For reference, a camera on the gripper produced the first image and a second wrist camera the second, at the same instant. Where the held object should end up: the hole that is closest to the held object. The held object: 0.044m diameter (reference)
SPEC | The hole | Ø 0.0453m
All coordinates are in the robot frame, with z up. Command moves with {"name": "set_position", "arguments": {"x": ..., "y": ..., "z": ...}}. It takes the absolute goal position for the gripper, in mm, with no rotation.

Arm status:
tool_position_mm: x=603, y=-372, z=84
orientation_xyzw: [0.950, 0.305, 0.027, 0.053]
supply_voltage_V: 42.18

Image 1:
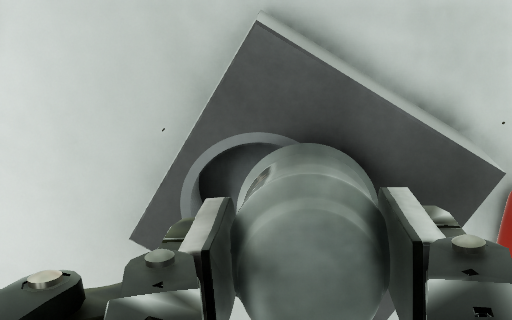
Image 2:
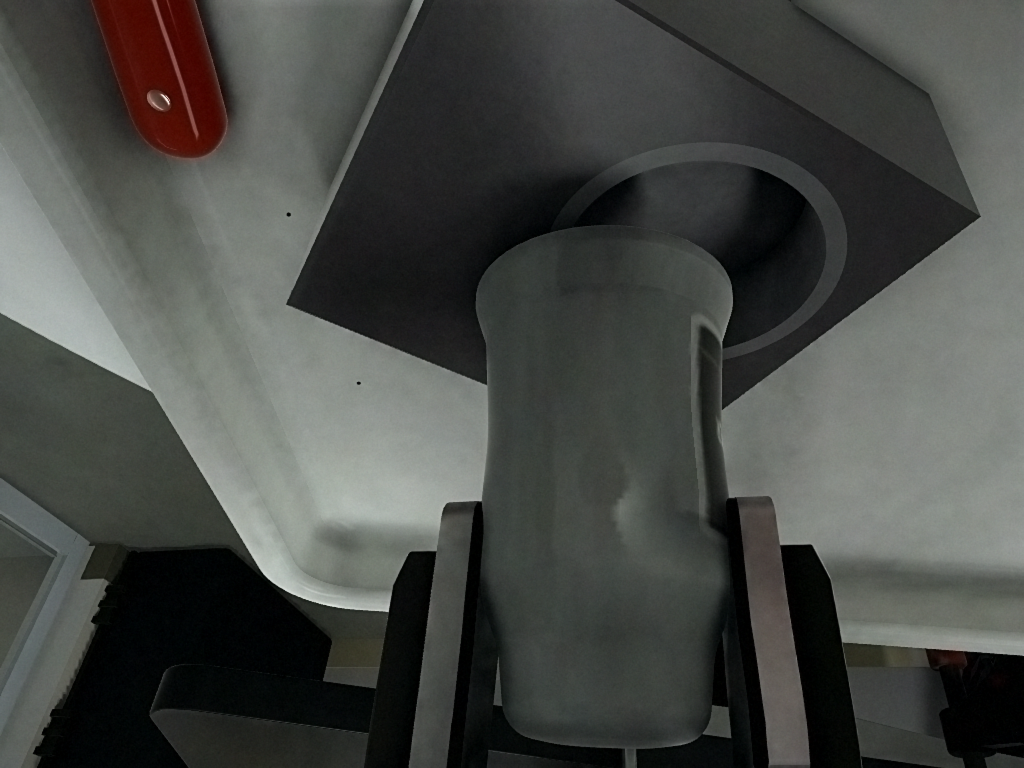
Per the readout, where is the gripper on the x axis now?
603
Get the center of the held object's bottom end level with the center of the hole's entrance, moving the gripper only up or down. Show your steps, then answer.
Now at x=603, y=-372, z=84
Move by x=0, y=0, z=-6
x: 603 + 0 = 603
y: -372 + 0 = -372
z: 84 - 6 = 78
=> {"name": "set_position", "arguments": {"x": 603, "y": -372, "z": 78}}
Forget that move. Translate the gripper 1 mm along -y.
{"name": "set_position", "arguments": {"x": 603, "y": -373, "z": 84}}
